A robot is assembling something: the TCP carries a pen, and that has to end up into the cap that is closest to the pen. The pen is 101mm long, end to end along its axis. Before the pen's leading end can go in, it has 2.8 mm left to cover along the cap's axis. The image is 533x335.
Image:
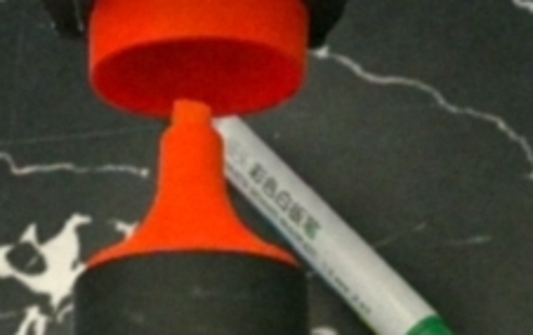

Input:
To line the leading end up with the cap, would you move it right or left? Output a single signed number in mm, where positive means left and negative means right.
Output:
-1
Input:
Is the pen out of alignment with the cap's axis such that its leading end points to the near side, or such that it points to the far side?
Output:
far side
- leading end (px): [192, 99]
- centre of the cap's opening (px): [197, 79]
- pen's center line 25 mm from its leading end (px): [191, 272]
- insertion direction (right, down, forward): [0.03, -0.95, 0.33]
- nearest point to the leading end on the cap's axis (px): [196, 99]
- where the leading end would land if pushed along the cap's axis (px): [192, 80]
